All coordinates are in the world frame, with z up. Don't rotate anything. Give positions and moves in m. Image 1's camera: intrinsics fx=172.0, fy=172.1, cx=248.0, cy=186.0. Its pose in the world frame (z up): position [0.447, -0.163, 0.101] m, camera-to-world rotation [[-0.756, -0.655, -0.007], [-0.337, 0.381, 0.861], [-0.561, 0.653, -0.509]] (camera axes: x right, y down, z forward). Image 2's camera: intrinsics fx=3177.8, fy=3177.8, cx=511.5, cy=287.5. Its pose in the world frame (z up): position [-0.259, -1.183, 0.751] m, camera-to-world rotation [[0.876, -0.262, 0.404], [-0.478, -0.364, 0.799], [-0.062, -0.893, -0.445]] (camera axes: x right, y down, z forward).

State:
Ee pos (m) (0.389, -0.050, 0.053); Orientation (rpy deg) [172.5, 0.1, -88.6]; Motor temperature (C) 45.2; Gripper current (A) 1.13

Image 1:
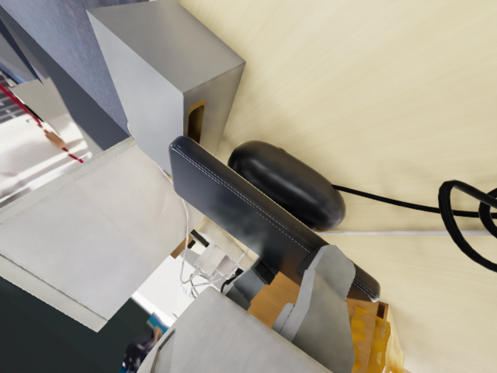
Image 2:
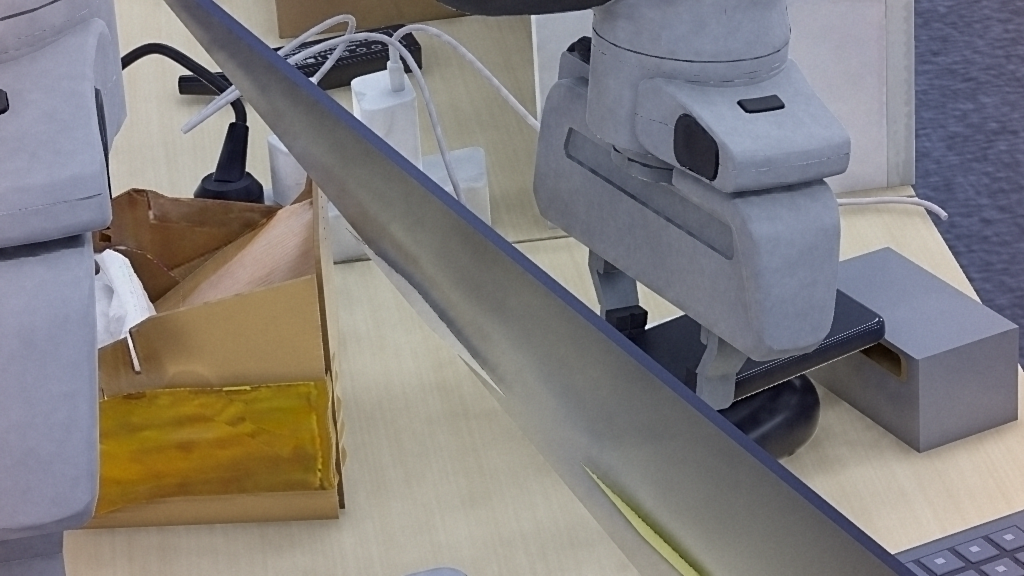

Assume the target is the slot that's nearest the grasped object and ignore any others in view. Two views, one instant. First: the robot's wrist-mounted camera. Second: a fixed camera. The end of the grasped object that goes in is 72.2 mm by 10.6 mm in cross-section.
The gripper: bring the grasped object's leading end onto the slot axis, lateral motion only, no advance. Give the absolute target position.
(0.389, -0.053, 0.033)
